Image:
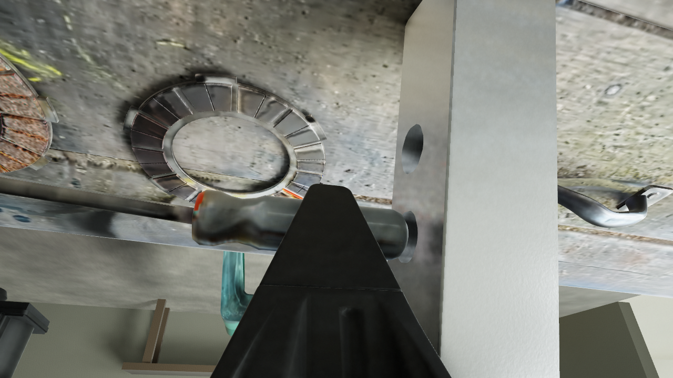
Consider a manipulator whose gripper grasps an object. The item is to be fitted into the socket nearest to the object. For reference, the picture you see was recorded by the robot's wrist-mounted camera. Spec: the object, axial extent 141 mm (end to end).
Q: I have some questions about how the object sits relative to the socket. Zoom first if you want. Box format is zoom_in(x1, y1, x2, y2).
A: zoom_in(240, 98, 520, 378)
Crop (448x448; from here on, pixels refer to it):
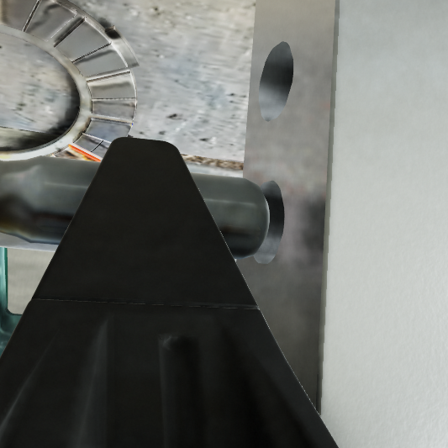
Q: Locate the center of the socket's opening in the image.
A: [265, 221]
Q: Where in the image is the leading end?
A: [260, 222]
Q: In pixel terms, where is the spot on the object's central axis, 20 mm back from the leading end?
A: [152, 208]
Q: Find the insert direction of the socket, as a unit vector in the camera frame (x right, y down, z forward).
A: [0.96, 0.14, 0.22]
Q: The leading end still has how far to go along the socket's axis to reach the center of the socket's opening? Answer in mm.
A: 2.7 mm
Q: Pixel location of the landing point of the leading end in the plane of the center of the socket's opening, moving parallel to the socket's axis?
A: [274, 224]
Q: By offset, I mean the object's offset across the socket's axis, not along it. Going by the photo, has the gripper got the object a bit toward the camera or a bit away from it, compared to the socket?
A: A bit toward the camera, 3.8 mm.
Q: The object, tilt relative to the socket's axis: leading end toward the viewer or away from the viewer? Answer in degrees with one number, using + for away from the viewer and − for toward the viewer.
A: -1.5
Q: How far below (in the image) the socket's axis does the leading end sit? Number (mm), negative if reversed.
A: +0.2
